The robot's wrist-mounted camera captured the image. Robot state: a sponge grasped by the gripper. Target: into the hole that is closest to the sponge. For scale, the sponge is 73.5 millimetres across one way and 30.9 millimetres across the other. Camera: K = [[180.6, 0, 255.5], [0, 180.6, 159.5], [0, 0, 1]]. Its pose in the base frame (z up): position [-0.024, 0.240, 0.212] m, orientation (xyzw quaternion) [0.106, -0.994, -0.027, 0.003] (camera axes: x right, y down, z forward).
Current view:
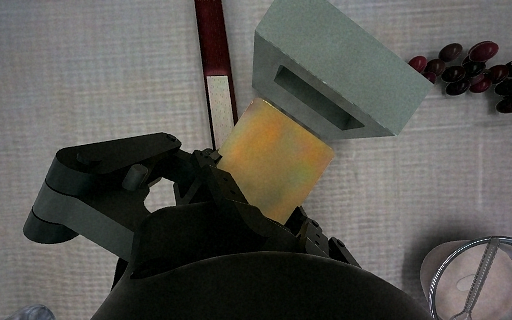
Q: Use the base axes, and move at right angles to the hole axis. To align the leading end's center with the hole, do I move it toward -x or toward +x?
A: -x
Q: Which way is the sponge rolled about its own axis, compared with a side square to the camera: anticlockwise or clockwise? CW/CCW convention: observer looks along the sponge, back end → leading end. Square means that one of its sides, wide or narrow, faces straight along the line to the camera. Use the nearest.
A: Clockwise
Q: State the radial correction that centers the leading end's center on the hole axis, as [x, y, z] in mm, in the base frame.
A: [-4.2, 1.7, -4.6]
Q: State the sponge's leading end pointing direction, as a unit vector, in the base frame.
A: [-0.37, -0.93, -0.01]
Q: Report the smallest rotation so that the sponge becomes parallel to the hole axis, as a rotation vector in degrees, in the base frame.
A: [-1, 0, 0]
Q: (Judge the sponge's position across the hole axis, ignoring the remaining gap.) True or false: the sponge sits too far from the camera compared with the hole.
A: False
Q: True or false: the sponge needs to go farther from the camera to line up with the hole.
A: True
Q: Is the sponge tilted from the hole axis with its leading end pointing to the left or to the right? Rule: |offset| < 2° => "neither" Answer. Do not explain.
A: neither
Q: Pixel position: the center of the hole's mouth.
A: (315, 101)
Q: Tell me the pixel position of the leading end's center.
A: (293, 125)
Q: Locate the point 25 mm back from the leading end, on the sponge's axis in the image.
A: (275, 151)
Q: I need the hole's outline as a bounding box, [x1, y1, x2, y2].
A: [273, 63, 366, 130]
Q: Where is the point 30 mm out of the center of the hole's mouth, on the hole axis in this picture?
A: (294, 132)
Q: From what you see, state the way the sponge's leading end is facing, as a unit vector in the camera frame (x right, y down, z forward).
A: [0.56, -0.83, -0.03]
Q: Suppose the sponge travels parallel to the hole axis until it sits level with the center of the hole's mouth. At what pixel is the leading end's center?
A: (312, 96)
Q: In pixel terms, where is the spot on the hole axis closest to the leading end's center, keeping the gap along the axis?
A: (296, 129)
